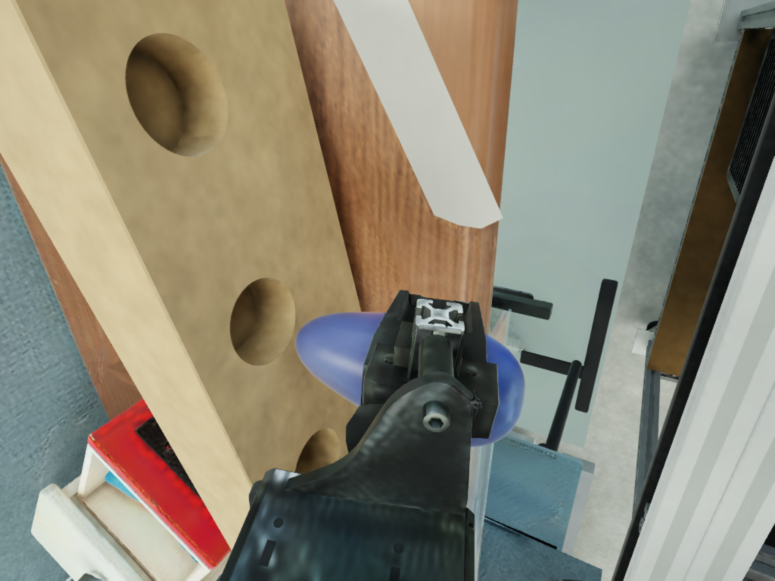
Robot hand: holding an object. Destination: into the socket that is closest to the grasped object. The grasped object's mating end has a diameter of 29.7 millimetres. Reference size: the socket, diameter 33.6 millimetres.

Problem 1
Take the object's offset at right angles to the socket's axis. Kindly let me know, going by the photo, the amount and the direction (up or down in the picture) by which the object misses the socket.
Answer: Down, 3 mm
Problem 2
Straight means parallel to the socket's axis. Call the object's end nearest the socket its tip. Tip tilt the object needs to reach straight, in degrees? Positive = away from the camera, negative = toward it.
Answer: +12°
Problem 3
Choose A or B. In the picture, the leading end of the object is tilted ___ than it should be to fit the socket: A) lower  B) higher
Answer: B
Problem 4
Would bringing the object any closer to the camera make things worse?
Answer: No
